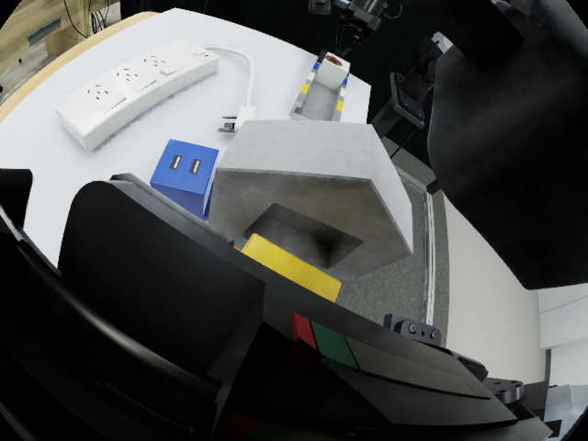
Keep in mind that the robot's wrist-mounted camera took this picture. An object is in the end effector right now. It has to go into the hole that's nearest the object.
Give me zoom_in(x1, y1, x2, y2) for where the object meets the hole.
zoom_in(190, 110, 440, 360)
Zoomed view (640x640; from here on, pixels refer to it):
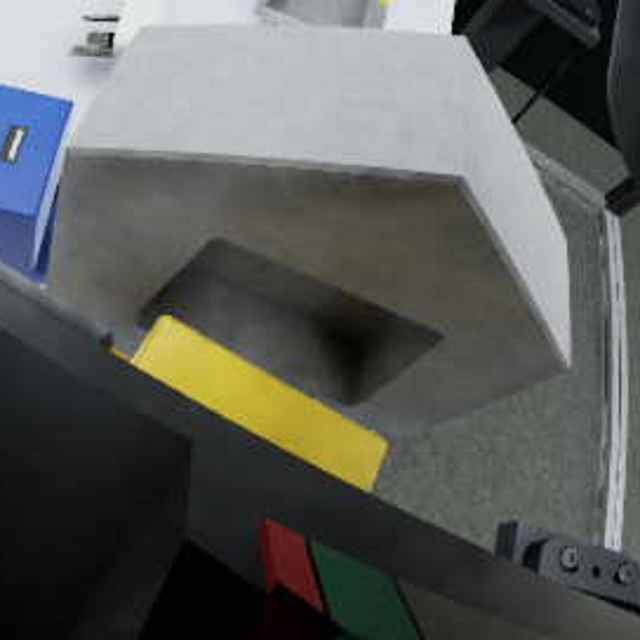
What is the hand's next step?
Tilt the object's tail end 11° to the right and 3° nearer to the camera, pivoting on its leading end. Move the object 4.9 mm to the right and 4.1 mm nearer to the camera. Then push it straight in.
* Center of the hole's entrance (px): (285,335)
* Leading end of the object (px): (242,400)
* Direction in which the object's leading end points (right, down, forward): [0.41, -0.79, 0.45]
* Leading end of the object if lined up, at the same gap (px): (269,399)
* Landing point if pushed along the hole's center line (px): (259,337)
